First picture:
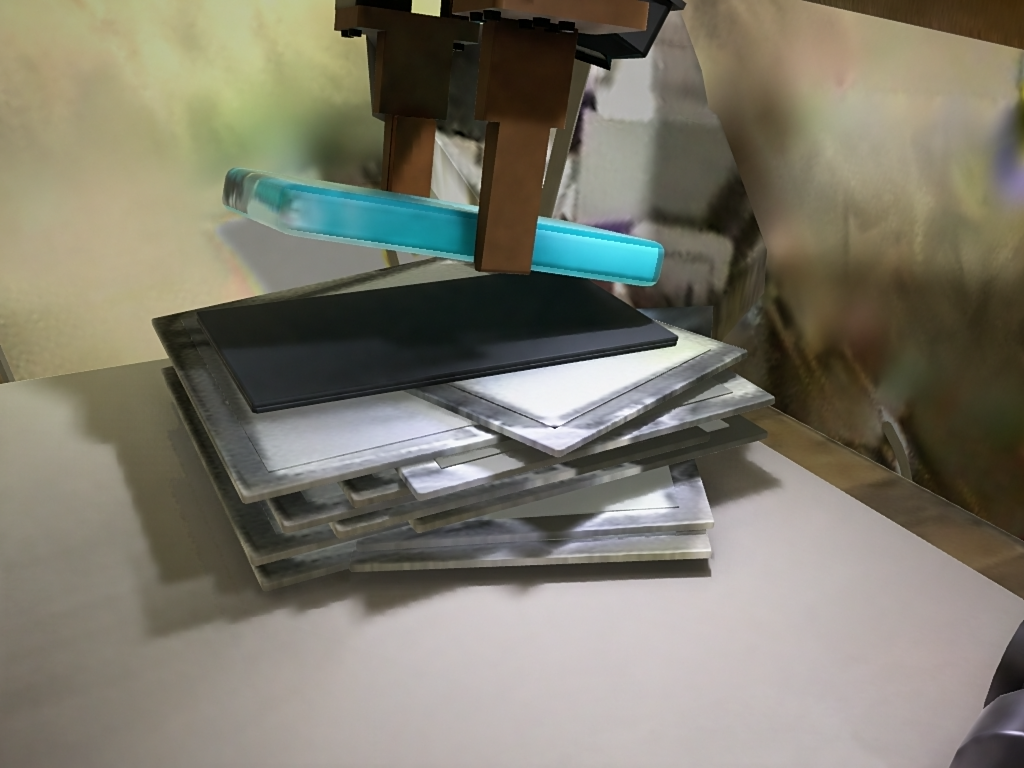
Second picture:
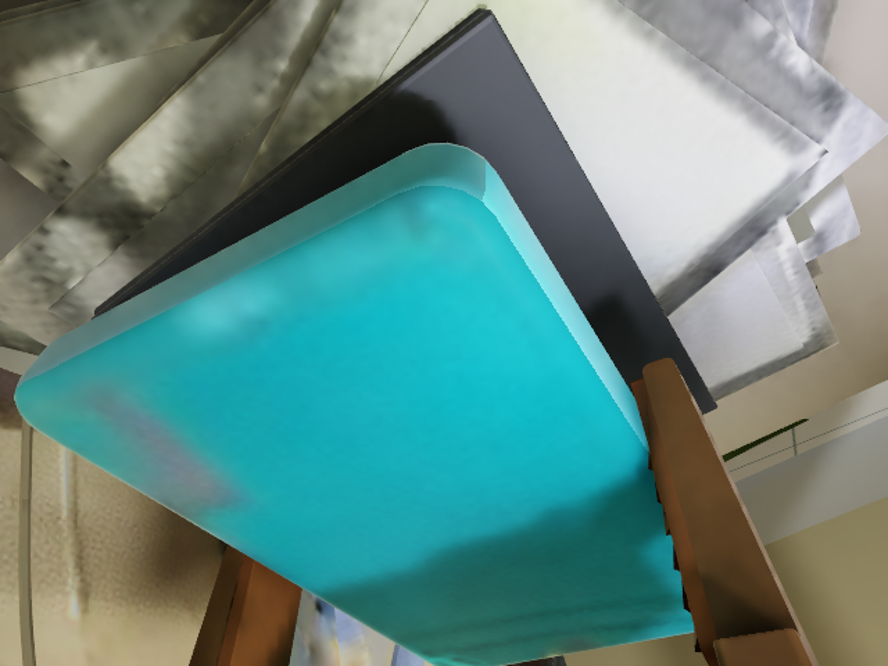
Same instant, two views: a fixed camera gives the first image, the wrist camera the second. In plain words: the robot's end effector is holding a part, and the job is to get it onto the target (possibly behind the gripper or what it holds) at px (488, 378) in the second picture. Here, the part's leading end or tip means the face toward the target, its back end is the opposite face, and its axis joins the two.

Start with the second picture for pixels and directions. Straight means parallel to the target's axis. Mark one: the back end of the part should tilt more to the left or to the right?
right
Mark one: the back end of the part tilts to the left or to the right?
left
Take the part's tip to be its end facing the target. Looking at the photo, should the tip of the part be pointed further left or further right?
It should be pointed further left.
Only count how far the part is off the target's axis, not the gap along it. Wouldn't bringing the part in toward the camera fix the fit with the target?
No
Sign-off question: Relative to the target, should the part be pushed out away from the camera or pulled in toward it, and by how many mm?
Out away from the camera, 2 mm
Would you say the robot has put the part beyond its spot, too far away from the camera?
No
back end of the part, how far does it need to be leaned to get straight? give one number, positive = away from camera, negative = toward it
+10°
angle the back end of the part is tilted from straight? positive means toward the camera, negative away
+10°
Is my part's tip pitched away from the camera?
Yes.
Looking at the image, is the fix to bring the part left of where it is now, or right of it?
The fix is to bring it right.
